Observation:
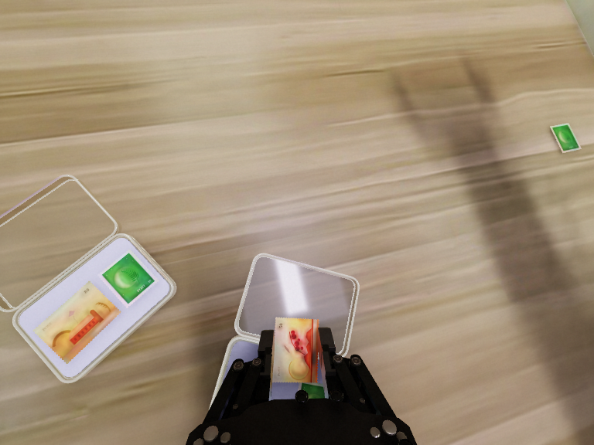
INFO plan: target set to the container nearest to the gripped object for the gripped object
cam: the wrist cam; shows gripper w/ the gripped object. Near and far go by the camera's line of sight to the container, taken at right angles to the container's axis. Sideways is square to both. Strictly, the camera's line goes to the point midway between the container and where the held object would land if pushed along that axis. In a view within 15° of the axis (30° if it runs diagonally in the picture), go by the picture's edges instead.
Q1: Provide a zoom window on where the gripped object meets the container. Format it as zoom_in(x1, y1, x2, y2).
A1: zoom_in(150, 155, 440, 445)
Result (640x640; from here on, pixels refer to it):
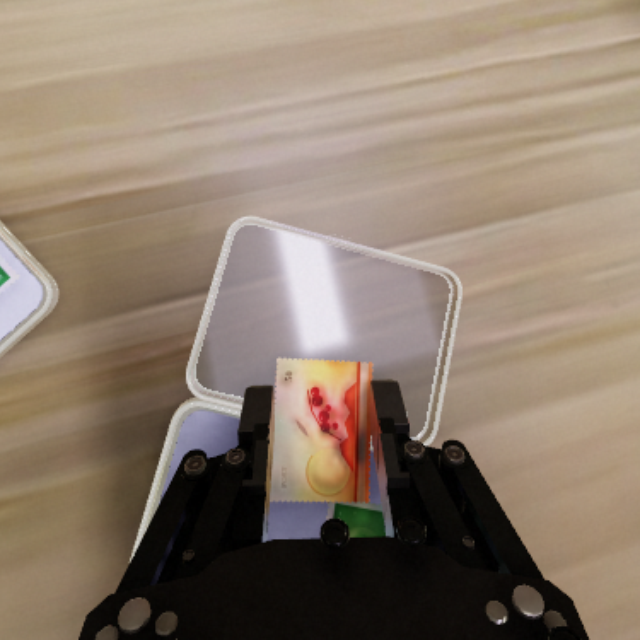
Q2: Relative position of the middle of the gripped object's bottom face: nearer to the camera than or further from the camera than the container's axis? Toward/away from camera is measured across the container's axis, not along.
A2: Further
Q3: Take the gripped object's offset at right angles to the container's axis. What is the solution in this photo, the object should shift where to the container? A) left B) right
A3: A
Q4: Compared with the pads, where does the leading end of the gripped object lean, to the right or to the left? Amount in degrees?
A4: Unclear from this view: probably between 14 degrees left and 46 degrees right. I'd look again from closer, or from another side.
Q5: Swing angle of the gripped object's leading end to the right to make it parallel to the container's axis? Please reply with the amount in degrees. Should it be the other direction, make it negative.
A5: -6
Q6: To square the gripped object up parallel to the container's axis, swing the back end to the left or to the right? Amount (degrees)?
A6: Right, 6 degrees
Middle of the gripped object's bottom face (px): (322, 428)
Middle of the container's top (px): (307, 425)
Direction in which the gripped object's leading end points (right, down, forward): [-0.03, 0.22, 0.98]
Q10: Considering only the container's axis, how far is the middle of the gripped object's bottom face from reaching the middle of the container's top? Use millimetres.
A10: Unclear when looking along the axis: probably 0 to 19 mm. A look from the side would settle it.
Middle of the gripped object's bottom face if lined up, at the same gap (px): (308, 427)
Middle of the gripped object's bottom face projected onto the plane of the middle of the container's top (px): (321, 426)
